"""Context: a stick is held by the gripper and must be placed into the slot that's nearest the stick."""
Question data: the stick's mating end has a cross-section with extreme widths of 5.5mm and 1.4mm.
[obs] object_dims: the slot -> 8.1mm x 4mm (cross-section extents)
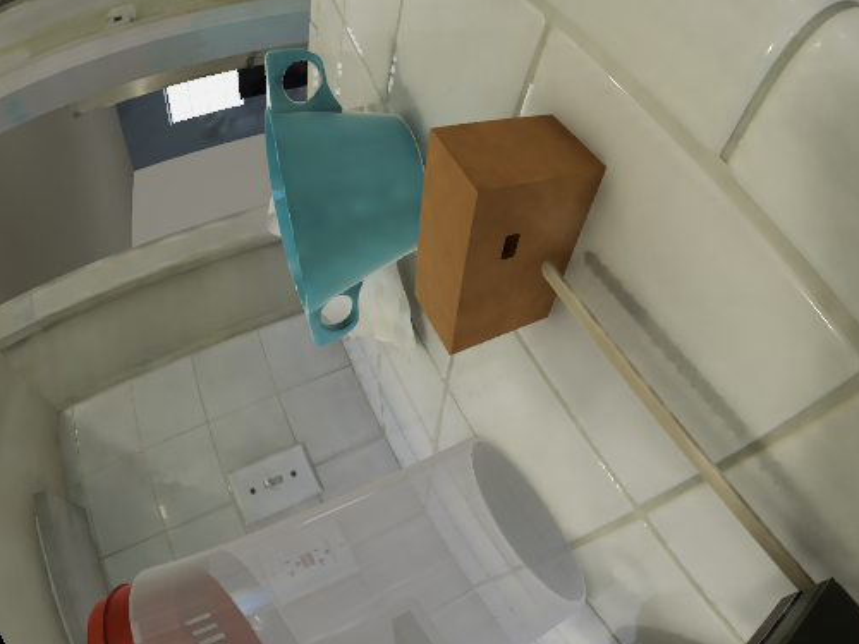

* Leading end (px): (544, 265)
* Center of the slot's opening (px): (510, 246)
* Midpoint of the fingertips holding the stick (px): (837, 613)
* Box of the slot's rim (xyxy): [500, 233, 519, 259]
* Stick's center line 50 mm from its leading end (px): (668, 421)
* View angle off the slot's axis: 56°
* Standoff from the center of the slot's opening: 3.2 mm
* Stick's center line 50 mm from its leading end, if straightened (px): (670, 421)
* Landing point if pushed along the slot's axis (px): (537, 256)
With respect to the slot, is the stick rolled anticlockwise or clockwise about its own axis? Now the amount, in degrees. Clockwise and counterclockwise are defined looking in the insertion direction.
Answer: Unclear from this view: probably between 20° clockwise and 11° anticlockwise. I'd look again from closer, or from another side.
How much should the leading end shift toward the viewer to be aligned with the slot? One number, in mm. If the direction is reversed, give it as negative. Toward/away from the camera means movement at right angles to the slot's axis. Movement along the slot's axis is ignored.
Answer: 11.2
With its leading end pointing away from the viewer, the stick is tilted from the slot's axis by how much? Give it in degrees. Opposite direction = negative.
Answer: 1
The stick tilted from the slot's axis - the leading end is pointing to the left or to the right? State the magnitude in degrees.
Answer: 0°
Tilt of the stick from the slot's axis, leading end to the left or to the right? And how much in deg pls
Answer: 0°
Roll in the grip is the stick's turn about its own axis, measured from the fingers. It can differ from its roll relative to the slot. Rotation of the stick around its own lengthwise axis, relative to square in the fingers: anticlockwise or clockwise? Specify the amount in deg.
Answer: Can't tell exactly from this view: probably between 16° clockwise and 16° anticlockwise. A closer look or another angle would help.
